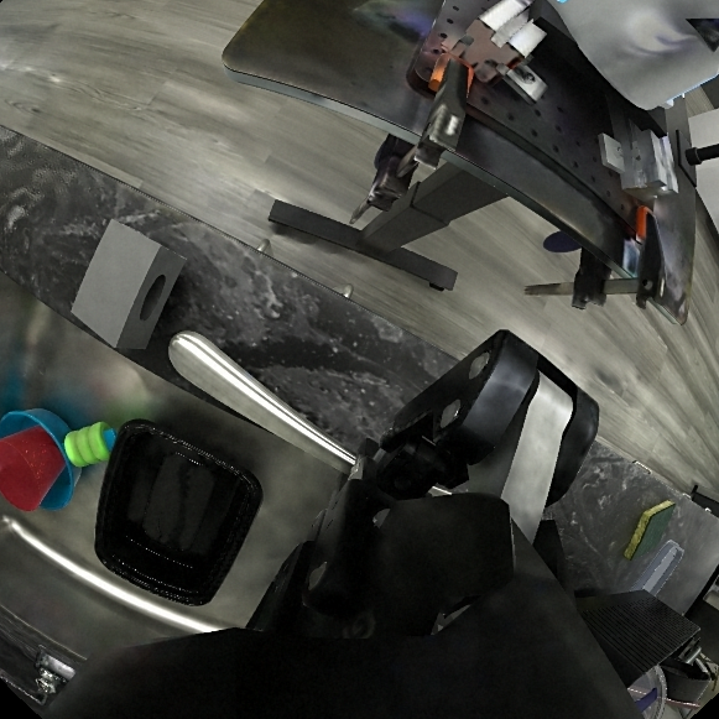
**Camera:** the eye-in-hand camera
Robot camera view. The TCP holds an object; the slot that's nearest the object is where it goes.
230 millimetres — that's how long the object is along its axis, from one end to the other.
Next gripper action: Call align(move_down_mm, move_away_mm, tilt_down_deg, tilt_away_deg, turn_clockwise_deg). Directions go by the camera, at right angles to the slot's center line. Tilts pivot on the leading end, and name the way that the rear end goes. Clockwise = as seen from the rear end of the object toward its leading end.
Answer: align(-11.0, -11.4, -5, -7, 0)
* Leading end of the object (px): (171, 339)
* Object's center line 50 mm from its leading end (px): (259, 404)
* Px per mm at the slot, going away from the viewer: 1.3
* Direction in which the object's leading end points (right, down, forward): [-0.83, -0.55, -0.06]
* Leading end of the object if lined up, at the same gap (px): (172, 310)
